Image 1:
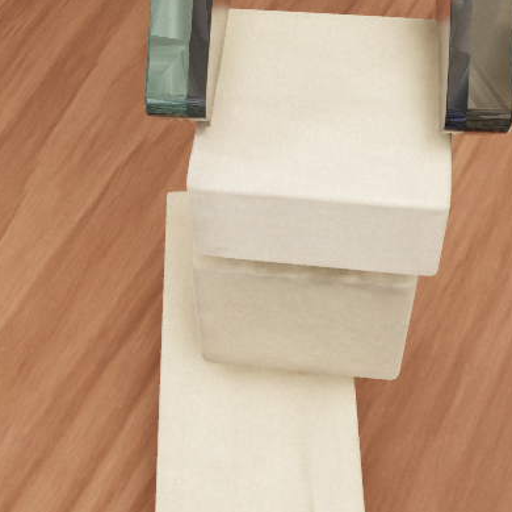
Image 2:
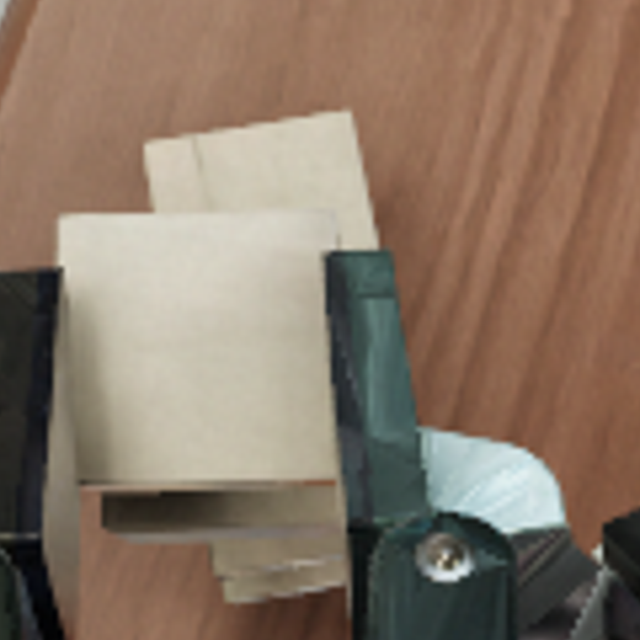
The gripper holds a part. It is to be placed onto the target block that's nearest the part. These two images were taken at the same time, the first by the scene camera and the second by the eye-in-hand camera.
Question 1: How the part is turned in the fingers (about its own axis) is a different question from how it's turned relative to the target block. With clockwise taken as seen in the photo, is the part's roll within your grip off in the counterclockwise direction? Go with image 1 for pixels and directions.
No
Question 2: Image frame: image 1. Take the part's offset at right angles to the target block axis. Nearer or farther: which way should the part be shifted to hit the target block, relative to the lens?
Farther
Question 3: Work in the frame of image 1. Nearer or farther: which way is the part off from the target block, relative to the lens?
Nearer
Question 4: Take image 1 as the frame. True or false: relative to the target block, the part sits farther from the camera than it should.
False
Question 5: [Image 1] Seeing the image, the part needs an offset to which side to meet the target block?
The left
